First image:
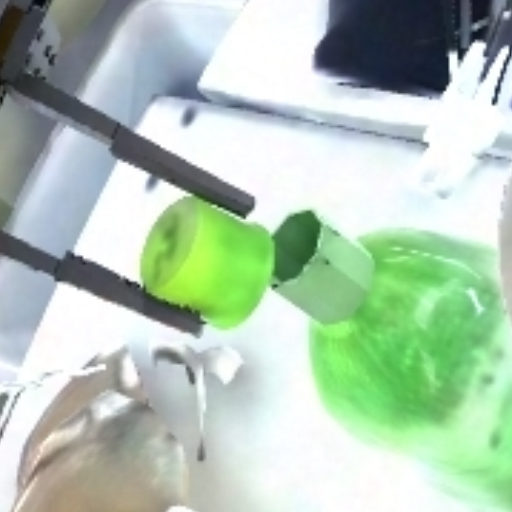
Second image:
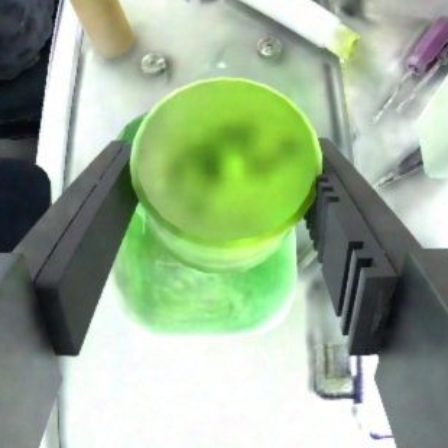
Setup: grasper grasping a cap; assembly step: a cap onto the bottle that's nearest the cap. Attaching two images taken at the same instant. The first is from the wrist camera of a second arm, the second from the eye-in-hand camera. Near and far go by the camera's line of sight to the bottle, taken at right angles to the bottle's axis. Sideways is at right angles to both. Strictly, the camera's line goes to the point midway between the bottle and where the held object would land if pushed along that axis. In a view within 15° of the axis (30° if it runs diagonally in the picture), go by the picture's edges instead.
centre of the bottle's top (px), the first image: (291, 246)
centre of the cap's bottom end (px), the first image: (240, 277)
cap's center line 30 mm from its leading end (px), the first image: (179, 242)
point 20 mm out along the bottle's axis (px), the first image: (255, 219)
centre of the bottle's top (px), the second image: (161, 153)
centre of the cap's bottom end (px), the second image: (220, 199)
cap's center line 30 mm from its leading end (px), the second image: (216, 151)
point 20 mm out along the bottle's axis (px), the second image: (142, 119)
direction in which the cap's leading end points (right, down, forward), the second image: [0.02, 0.17, 0.99]
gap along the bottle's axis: 3.9 mm
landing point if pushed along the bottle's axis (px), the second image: (221, 203)
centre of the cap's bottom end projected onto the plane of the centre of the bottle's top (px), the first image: (247, 282)
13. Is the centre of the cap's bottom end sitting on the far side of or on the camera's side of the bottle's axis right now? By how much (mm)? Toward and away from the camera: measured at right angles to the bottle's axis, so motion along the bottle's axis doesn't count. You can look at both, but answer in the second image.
camera's side, 19.7 mm
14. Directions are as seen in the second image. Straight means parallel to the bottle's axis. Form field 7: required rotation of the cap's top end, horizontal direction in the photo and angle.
Left, 3°
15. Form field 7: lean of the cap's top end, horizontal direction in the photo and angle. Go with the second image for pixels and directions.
Right, 3°
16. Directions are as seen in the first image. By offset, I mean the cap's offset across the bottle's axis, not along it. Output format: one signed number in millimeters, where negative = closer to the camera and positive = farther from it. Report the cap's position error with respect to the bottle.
11.5
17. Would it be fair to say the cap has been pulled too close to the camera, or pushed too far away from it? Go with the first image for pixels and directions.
pushed
